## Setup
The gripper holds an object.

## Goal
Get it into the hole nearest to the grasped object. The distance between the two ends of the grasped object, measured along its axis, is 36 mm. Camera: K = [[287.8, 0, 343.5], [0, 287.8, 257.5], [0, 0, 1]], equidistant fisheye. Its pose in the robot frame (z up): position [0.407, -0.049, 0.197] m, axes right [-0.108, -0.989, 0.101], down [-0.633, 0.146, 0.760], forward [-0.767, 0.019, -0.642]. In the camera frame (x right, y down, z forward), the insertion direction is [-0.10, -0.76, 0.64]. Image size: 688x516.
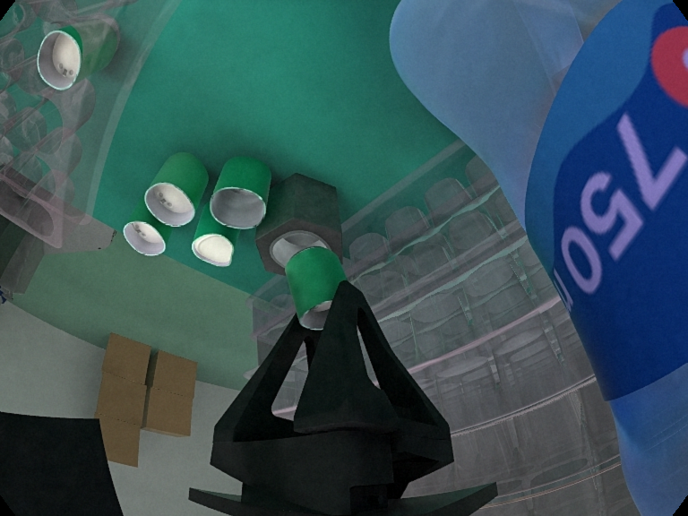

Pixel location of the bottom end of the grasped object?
(310, 259)

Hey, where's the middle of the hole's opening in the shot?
(300, 253)

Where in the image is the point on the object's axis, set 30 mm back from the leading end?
(326, 306)

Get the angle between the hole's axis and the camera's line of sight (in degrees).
49°

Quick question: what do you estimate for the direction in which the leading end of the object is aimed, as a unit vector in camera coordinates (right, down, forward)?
[-0.33, -0.76, 0.56]

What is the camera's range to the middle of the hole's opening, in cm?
16.6 cm

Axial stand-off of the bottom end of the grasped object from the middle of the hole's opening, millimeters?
7.7 mm

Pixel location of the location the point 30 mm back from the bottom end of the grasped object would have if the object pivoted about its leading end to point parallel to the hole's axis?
(312, 306)

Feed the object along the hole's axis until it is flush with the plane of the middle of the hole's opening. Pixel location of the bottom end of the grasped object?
(310, 249)

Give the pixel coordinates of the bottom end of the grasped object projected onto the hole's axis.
(300, 263)

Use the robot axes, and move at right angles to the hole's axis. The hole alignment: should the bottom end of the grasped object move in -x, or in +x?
-x

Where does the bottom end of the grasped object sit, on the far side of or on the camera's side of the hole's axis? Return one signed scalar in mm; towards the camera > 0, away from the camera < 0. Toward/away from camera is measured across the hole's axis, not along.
3.1

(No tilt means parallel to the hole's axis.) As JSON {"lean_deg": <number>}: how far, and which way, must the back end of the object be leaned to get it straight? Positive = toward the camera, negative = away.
{"lean_deg": 2}

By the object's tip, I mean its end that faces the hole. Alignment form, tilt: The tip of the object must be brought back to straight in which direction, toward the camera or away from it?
The tip must be brought back 2° away from the camera.

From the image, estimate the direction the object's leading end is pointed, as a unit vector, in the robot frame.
[0.08, 0.22, -0.97]

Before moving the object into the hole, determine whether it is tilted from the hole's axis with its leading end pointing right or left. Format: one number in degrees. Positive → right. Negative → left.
-14

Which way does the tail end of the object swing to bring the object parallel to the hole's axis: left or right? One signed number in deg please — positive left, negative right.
14

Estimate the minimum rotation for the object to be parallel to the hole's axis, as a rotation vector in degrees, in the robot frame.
[-13, 5, 0]

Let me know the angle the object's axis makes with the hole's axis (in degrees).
14°

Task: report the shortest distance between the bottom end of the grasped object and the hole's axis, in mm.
6.2 mm
